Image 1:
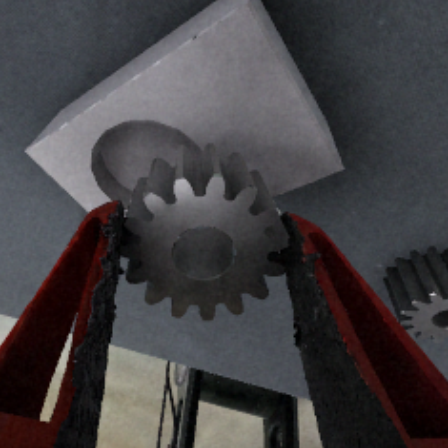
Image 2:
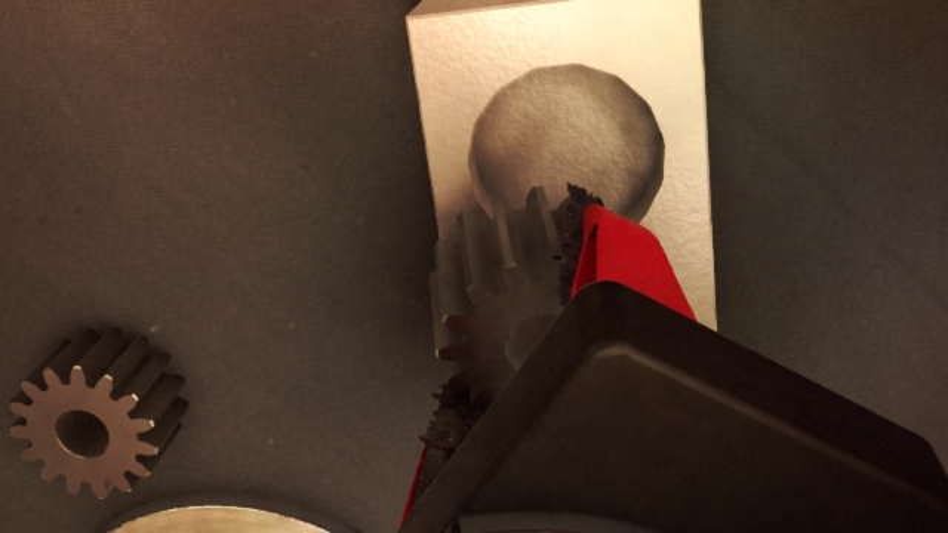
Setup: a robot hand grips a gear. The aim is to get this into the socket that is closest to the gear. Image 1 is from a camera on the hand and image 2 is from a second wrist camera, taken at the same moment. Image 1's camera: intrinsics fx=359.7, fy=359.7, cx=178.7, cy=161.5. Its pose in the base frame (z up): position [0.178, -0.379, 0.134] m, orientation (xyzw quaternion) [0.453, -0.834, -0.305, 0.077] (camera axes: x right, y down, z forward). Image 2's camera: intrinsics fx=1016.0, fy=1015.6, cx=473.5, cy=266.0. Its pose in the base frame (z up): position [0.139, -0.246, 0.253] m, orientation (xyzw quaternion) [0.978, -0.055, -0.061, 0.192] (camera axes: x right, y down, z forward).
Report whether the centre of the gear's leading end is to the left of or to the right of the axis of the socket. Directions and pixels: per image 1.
right

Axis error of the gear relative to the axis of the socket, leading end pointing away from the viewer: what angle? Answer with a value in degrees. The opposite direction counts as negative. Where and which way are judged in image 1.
17

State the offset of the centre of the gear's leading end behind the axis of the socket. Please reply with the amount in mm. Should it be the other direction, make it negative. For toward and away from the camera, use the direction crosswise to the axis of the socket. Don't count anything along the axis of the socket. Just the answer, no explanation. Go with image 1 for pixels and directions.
-6

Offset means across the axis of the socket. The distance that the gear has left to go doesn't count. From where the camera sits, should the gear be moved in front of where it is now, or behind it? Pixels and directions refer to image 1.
behind

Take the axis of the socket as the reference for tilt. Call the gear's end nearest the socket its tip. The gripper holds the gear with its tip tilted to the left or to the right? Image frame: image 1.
The tip is tilted to the left.

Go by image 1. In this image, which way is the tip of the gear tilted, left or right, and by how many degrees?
Left, 4 degrees

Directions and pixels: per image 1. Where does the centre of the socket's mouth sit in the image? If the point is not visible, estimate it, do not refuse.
(149, 173)

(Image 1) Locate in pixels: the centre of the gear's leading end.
(199, 207)

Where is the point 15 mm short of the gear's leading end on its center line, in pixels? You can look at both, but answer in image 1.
(201, 232)

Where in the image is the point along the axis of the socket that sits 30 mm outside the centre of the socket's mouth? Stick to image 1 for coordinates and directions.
(127, 234)

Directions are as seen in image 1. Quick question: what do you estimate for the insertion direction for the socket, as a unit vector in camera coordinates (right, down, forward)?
[0.15, -0.58, 0.80]

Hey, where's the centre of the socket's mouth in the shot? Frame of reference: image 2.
(565, 161)

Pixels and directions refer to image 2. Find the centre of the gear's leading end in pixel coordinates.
(527, 268)

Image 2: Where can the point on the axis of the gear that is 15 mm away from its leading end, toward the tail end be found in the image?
(537, 312)

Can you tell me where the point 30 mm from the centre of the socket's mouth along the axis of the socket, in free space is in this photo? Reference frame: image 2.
(563, 205)

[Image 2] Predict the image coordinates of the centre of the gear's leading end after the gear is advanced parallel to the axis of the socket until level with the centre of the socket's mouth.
(531, 239)

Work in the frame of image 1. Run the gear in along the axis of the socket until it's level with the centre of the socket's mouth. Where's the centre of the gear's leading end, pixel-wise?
(205, 173)
